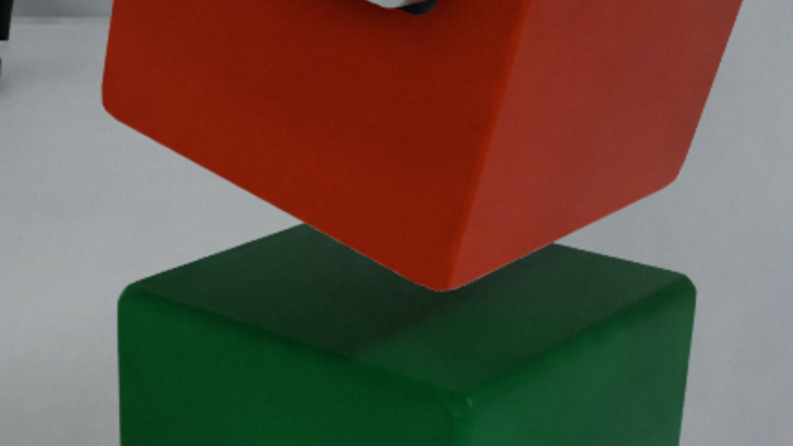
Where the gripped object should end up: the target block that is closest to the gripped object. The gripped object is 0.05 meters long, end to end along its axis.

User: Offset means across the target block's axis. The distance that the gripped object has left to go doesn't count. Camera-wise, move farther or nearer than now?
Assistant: Nearer
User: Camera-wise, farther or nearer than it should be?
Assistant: Farther
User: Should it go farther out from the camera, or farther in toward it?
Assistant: Farther in toward the camera, 2 mm.
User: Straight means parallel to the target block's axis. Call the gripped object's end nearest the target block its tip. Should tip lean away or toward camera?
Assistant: toward
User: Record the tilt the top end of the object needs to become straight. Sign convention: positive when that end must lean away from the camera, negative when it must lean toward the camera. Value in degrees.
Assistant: 8.6°
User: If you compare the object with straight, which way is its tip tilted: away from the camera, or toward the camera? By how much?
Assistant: Away from the camera, 8.6 degrees
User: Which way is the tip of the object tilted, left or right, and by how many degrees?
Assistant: Left, 10.6 degrees
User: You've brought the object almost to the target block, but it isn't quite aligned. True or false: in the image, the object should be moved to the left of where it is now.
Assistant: False
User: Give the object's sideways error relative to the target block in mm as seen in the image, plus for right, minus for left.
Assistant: -2 mm
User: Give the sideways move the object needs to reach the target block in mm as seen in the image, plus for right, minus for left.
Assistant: +2 mm
